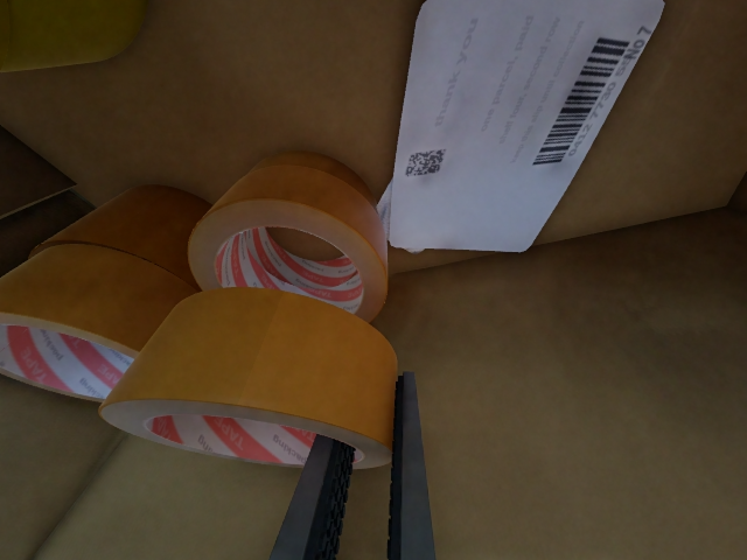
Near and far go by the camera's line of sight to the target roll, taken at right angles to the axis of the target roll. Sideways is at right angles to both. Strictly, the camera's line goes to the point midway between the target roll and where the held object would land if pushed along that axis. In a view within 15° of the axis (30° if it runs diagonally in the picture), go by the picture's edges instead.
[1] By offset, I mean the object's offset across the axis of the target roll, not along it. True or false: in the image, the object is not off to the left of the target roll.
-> True
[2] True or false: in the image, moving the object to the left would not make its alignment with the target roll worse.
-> True
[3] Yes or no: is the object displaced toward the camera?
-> No
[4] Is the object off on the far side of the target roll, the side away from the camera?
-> Yes
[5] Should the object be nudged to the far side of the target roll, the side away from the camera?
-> No
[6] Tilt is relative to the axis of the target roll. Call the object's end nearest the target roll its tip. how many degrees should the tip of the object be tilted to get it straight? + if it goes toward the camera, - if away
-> -4°
